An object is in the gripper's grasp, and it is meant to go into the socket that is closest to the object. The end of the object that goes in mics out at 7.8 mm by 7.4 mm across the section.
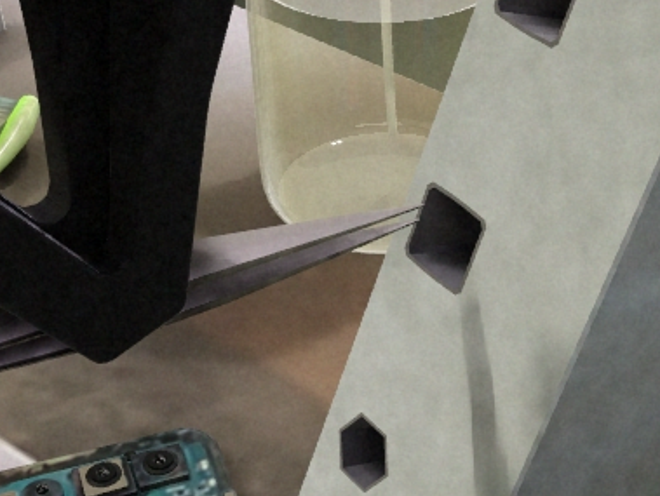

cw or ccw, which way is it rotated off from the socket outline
cw
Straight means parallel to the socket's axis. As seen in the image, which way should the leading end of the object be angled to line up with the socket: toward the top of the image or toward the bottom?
bottom
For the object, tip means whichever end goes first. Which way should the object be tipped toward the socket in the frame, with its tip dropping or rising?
dropping
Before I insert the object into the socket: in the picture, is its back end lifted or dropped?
Dropped
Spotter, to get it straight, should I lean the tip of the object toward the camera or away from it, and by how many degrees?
Away from the camera, 6.2°
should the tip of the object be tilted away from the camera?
yes
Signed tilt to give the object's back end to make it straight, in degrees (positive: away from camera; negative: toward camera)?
-6.2°
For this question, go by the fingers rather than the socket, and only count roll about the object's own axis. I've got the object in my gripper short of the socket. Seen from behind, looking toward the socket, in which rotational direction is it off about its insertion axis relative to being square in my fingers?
Clockwise
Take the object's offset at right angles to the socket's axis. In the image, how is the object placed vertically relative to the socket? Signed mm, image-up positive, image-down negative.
+4 mm
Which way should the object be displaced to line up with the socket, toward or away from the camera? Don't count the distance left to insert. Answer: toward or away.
away
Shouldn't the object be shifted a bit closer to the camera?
No
